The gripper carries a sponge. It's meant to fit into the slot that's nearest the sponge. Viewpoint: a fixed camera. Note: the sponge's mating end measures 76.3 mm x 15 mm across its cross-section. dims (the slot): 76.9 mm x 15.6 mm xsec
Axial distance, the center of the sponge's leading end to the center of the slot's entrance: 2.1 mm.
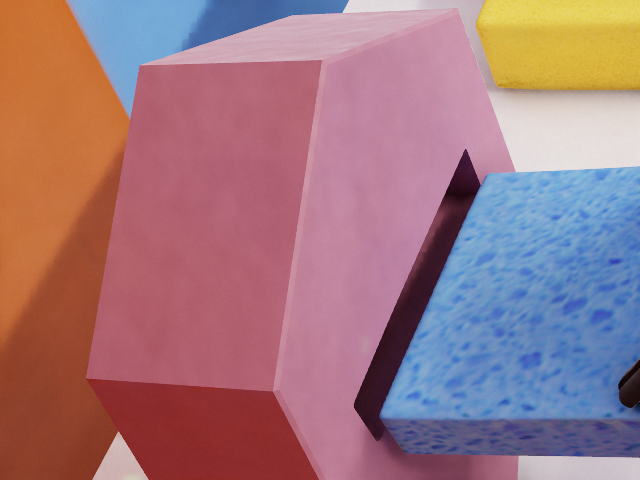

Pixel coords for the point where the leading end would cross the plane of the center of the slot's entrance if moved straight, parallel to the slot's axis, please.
[433, 309]
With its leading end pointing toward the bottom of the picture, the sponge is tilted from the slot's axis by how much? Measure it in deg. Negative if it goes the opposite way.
3
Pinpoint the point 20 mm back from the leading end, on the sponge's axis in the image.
[525, 308]
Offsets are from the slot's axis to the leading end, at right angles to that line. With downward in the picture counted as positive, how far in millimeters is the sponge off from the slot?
+3.9 mm
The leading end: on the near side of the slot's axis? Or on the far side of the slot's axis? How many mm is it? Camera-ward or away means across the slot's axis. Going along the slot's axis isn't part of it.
Far side, 5.6 mm
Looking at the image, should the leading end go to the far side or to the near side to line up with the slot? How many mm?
Near side, 5.6 mm
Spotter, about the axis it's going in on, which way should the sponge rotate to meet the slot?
Counterclockwise
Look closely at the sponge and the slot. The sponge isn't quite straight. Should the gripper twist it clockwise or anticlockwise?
anticlockwise
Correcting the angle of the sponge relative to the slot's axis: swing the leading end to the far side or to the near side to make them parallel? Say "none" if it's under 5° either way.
none
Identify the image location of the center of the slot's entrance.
[422, 291]
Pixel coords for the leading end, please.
[441, 310]
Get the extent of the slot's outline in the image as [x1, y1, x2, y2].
[352, 145, 484, 449]
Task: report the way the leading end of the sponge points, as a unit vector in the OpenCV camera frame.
[-0.87, 0.03, 0.49]
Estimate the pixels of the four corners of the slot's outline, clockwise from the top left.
[466, 145], [484, 195], [376, 449], [352, 400]
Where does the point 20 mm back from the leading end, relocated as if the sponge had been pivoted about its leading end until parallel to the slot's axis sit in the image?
[526, 313]
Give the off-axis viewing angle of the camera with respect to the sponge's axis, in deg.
64°
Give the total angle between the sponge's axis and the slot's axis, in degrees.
3°
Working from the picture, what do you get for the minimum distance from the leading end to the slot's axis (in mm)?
6.8 mm
